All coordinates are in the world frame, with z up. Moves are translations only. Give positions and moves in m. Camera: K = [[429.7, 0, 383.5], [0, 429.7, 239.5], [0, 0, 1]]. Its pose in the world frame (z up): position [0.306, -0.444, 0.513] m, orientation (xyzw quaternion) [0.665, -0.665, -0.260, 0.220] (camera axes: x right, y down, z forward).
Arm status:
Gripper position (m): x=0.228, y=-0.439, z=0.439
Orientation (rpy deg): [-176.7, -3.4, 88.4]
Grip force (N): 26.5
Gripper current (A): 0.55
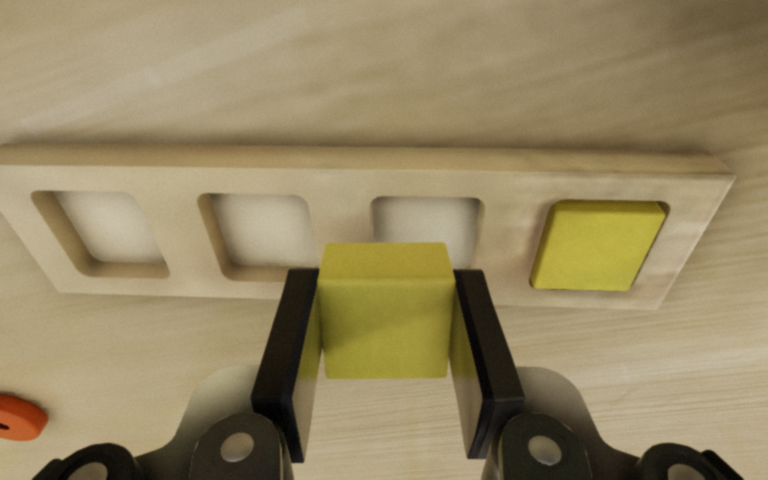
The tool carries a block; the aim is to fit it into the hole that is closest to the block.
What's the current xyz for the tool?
x=0.228, y=-0.439, z=0.439
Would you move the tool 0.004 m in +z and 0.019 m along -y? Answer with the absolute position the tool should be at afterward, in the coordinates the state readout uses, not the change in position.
x=0.228, y=-0.458, z=0.443
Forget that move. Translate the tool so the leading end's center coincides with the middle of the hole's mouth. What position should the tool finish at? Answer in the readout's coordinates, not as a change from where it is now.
x=0.225, y=-0.450, z=0.417
